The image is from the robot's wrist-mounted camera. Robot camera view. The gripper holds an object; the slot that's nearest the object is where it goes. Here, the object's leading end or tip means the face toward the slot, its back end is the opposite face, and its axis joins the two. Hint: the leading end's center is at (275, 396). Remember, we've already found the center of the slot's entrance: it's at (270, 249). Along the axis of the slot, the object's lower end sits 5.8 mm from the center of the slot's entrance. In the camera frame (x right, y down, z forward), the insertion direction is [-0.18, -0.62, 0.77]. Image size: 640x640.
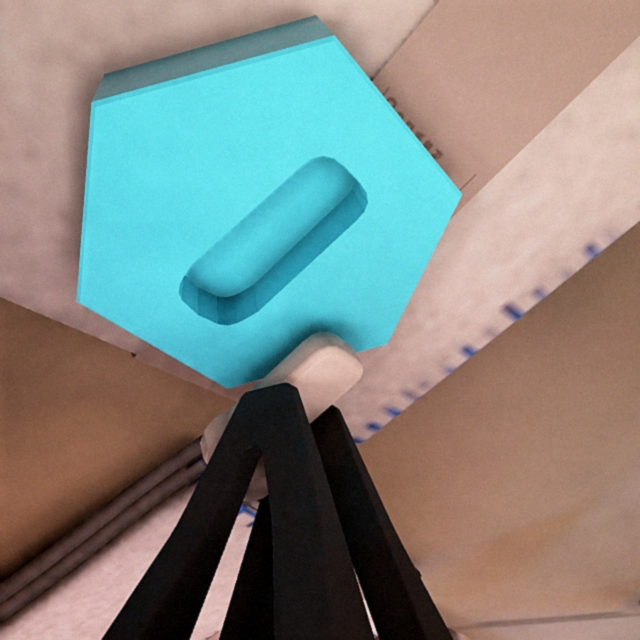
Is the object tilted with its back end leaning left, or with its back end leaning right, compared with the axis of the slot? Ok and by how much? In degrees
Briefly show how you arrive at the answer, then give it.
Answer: Leading end at (275, 396)
10 mm back along its center line: (286, 425)
If it were straight, that would be at (280, 426)
The difference has a component of 5.9 px right
At about 4.17 px/mm, that's 5.9 / 4.17 = 1.4 mm
Its back end leans asin(1.4 / 10) = 8° that way, so its leading end points left
Answer: Right, 8°
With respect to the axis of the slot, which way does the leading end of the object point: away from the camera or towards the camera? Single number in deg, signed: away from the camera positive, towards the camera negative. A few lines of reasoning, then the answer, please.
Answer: If it were straight, the object would be seen about 47° from end-on
It's seen about 48° from end-on
Its back end leans 48 - 47 = 1° away from the camera, so its leading end points towards the camera
Answer: -1
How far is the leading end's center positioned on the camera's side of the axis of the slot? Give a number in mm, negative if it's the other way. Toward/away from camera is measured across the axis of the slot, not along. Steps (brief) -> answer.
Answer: Leading end at (275, 396), slot at (270, 249)
Gap along the axis ≈ 5.8 mm
Pushed straight in, it lands at (272, 379)
Its miss has a component of 127.9 px away from the camera
Scale that way ≈ 3.24 px/mm
Offset = 127.9 / 3.24 = 39.5 mm
Answer: -39.5
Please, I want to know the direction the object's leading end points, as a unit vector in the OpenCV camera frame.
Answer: [-0.31, -0.60, 0.74]
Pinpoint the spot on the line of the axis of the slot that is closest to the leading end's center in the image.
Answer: (273, 263)
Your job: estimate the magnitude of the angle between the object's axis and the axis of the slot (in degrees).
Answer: 8°
